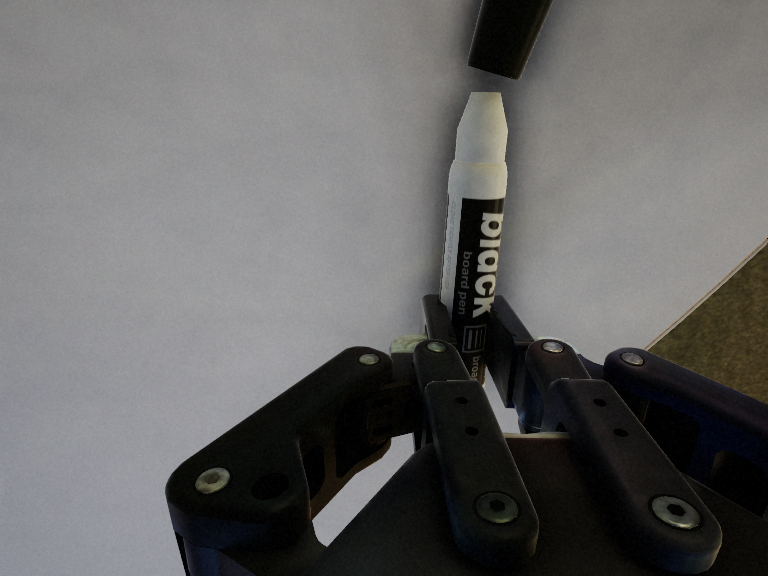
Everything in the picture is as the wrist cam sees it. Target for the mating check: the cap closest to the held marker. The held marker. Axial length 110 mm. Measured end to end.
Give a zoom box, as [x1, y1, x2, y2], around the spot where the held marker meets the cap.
[330, 20, 600, 290]
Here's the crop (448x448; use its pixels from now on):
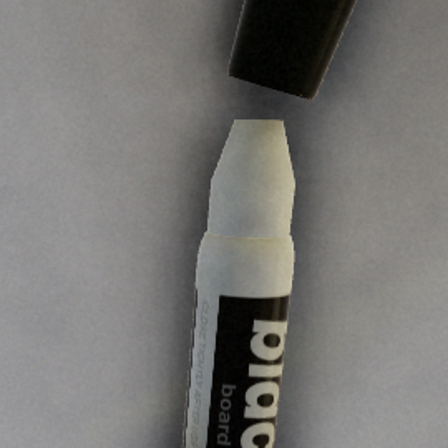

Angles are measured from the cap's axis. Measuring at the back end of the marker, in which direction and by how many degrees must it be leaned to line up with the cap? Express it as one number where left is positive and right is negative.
+14°

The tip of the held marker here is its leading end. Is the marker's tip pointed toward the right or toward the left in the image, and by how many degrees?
Toward the left, 14°

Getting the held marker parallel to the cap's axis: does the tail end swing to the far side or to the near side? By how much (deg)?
far side, 3°

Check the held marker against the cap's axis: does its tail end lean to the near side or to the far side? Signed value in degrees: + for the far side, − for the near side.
-3

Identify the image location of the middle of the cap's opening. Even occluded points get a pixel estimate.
[270, 85]

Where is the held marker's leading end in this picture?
[258, 120]

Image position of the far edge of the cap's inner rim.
[270, 86]

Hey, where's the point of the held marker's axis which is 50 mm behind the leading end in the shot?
[231, 400]

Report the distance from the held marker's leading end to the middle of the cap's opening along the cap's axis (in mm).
6 mm

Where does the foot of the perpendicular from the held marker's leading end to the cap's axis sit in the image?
[258, 120]

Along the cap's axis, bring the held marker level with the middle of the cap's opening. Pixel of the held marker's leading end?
[270, 85]
